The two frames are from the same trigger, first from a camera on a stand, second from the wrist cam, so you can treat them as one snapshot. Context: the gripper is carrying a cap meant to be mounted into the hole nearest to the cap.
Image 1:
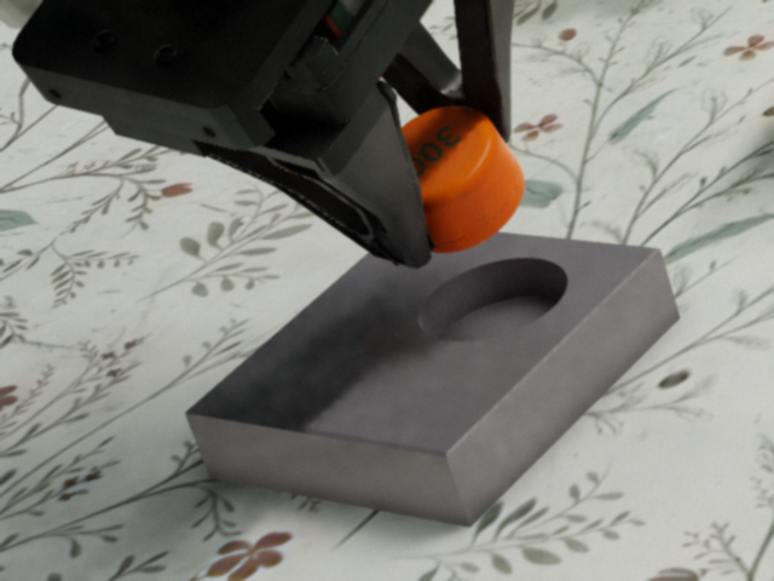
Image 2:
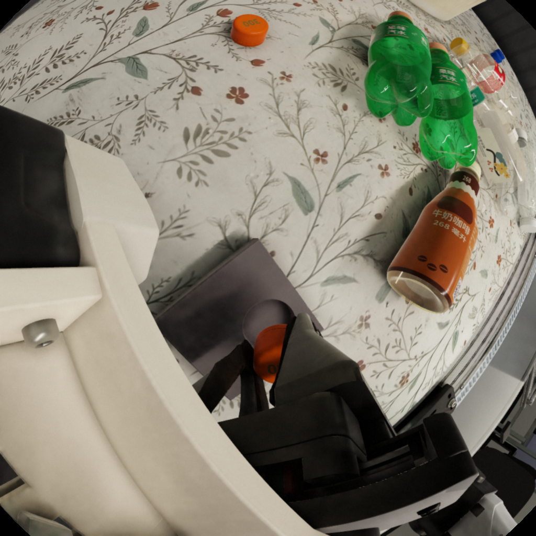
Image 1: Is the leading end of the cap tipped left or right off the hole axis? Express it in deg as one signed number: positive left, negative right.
-11.6
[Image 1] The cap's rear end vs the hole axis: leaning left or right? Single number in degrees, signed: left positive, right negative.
11.6
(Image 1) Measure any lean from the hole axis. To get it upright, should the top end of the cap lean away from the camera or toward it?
away
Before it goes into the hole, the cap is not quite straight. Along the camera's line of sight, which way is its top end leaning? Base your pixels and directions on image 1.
Toward the camera
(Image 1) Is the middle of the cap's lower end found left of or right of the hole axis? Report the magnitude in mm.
Right, 0.6 mm
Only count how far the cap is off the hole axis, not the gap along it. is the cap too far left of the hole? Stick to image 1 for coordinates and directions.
no
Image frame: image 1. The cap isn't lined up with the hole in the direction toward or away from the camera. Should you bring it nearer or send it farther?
Farther
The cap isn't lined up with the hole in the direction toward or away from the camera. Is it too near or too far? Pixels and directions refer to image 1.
Too near
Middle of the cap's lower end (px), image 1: x=464, y=200
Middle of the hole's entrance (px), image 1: x=492, y=298
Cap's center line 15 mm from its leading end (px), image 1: x=437, y=160
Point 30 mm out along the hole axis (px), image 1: x=457, y=188
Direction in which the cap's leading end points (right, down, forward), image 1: [0.43, 0.59, 0.69]
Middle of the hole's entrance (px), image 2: x=269, y=325
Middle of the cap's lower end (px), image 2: x=281, y=345
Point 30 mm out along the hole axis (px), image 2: x=282, y=344
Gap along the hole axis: 27.4 mm
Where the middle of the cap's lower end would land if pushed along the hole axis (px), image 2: x=270, y=328
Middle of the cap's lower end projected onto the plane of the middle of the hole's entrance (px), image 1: x=496, y=302
